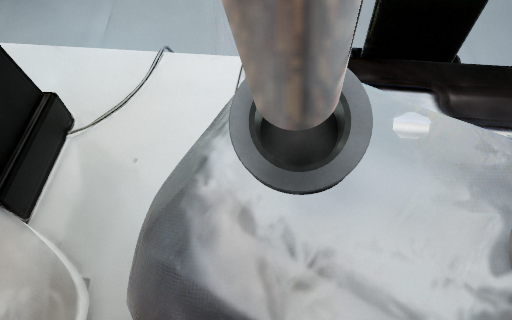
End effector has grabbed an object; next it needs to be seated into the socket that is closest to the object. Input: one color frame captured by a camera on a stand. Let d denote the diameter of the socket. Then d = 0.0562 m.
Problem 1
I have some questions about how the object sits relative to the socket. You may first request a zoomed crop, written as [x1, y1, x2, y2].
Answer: [180, 0, 440, 260]
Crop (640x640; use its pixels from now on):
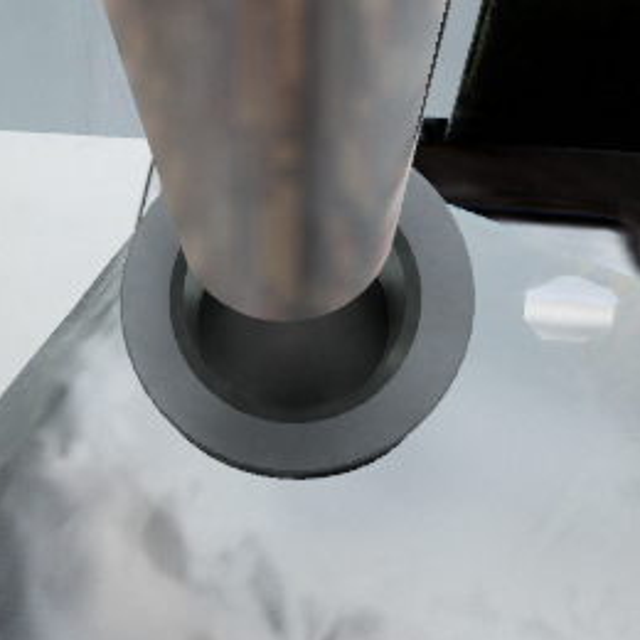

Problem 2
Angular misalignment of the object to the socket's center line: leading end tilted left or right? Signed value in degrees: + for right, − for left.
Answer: 1

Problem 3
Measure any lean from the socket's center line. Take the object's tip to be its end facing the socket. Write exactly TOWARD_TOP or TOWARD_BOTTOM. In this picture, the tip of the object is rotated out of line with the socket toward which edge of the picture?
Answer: TOWARD_BOTTOM

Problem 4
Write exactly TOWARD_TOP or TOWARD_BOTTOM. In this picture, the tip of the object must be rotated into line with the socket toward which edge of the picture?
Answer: TOWARD_TOP

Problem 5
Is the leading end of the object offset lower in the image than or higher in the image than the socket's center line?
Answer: higher

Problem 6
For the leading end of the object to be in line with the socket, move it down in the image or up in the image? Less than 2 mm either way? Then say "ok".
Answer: down

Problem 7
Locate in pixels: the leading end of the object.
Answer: (285, 220)

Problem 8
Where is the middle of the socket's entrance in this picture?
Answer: (293, 296)

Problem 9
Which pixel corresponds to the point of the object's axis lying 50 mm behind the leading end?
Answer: (280, 100)

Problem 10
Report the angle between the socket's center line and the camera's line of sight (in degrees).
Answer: 12 degrees

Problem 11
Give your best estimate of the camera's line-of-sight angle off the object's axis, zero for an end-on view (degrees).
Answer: 26 degrees

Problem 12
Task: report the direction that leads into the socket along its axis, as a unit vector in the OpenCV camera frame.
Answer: [0.12, 0.10, 0.99]

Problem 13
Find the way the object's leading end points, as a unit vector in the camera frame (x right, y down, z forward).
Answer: [0.13, 0.25, 0.96]

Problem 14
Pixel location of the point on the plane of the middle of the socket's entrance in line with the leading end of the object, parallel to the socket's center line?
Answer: (285, 229)

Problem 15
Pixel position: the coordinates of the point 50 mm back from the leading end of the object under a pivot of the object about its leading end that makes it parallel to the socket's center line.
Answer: (285, 140)
